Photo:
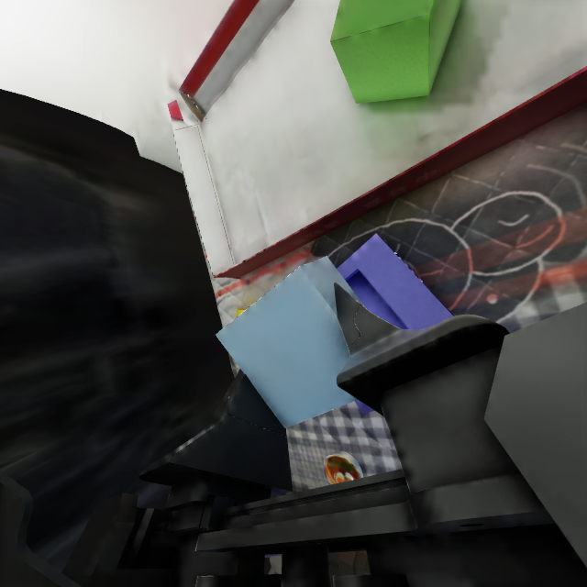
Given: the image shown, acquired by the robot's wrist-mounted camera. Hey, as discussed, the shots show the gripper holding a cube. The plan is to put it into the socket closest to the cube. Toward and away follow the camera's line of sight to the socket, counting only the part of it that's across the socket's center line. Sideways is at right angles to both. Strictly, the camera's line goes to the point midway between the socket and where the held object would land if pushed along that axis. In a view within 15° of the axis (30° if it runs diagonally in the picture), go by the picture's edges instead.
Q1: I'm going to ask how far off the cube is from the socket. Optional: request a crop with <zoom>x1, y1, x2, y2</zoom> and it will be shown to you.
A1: <zoom>150, 130, 460, 440</zoom>
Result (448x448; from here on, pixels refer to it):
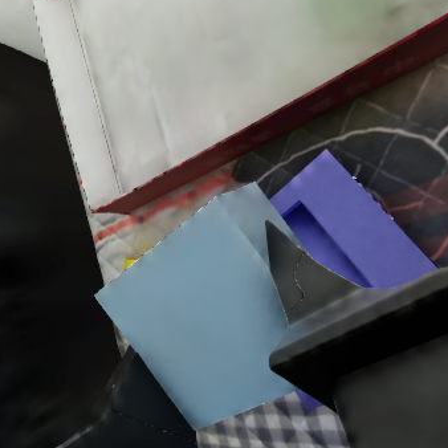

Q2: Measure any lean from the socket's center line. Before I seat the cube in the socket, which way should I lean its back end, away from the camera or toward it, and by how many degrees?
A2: Away from the camera, by 7 degrees.

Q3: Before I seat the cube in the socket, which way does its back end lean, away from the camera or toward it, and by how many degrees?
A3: Toward the camera, by 7 degrees.

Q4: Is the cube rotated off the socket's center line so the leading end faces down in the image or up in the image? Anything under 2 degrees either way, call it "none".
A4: up

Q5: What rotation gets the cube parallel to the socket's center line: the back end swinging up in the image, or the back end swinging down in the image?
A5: up

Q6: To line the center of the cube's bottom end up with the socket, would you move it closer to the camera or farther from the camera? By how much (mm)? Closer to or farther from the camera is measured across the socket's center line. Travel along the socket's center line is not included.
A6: closer, 4.5 mm

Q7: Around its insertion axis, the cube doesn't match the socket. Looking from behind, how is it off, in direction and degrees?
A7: Clockwise by 5°
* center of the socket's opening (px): (291, 274)
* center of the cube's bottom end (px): (243, 266)
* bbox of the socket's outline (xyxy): [226, 199, 377, 345]
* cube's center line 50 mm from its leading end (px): (212, 314)
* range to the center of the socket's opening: 18.7 cm
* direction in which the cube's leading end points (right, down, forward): [0.33, -0.24, 0.91]
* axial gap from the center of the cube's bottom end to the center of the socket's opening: 42.7 mm
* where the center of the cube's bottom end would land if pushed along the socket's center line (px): (273, 255)
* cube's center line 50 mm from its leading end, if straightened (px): (182, 289)
